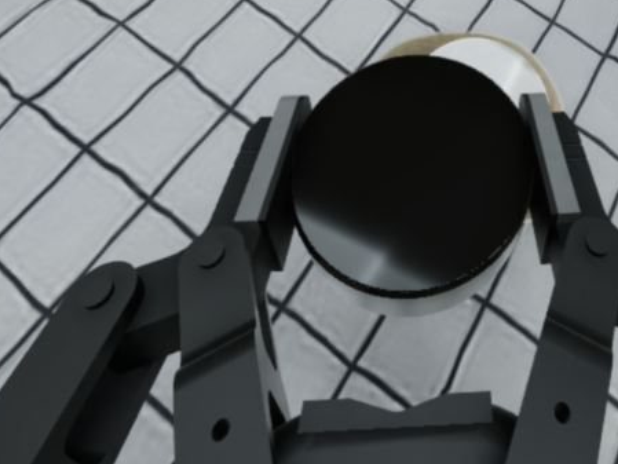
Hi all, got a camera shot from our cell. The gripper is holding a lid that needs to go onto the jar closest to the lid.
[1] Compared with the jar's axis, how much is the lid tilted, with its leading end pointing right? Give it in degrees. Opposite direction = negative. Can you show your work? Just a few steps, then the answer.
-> Leading end at (415, 181)
10 mm back along its center line: (414, 165)
If it were straight, that would be at (418, 178)
The difference has a component of 4.1 px left
At about 3.73 px/mm, that's 4.1 / 3.73 = 1.1 mm
Its tail end leans asin(1.1 / 10) = 6° that way, so its leading end points right
Answer: 6
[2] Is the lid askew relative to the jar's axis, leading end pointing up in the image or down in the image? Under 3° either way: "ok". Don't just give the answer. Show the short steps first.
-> Leading end at (415, 181)
10 mm back along its center line: (414, 165)
If it were straight, that would be at (418, 178)
The difference has a component of 13.3 px up in the image
At about 4.08 px/mm, that's 13.3 / 4.08 = 3.3 mm
Its tail end leans asin(3.3 / 10) = 19° that way, so its leading end points down in the image
Answer: down
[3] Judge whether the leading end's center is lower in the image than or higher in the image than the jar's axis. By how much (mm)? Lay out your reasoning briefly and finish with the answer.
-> Leading end at (415, 181), jar at (479, 107)
Gap along the axis ≈ 19.7 mm
Pushed straight on, it lands at (410, 185)
Its miss has a component of 79.2 px down in the image
Scale that way ≈ 3.16 px/mm
Offset = 79.2 / 3.16 = 25.1 mm
Answer: 25.1 mm lower
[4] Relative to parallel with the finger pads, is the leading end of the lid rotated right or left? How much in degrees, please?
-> 1° left
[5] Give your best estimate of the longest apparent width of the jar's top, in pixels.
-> 153
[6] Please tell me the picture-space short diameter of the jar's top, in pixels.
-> 143
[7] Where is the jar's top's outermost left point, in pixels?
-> (405, 105)
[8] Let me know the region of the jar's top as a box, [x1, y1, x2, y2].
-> [405, 37, 549, 189]
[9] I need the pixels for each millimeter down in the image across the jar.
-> 2.9
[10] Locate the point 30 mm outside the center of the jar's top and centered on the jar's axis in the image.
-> (499, 87)
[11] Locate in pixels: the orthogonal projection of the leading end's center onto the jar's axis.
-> (491, 95)
